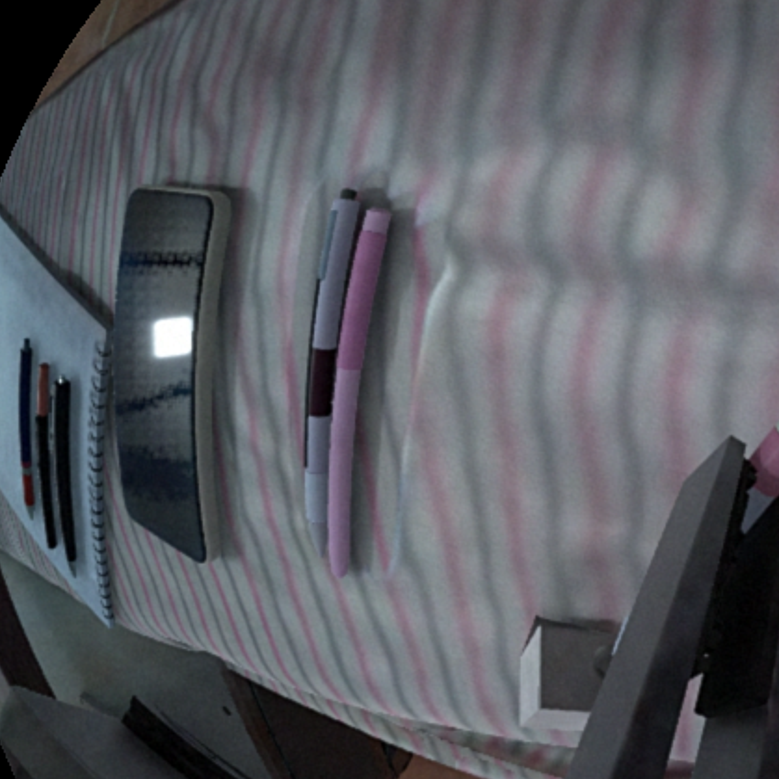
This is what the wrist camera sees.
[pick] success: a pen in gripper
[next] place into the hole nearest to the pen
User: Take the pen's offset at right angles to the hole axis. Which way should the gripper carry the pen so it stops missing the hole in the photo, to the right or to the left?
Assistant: It should carry it to the right.
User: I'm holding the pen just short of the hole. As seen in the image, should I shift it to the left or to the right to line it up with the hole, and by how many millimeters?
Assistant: To the right, 2.6 mm
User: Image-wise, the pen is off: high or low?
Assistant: Low
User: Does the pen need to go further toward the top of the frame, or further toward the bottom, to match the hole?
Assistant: Further toward the top
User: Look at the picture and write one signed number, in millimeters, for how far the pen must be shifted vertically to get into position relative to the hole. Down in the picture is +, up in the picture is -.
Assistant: -1.7 mm
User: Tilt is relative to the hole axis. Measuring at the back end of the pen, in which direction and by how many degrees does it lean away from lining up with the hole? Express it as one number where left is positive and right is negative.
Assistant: -9°
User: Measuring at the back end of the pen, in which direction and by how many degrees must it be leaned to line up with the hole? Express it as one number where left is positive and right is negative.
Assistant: +9°
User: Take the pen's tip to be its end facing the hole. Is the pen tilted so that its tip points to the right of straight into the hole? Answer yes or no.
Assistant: no
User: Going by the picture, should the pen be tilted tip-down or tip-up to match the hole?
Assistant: tip-up
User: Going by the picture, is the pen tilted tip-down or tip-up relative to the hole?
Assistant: tip-down
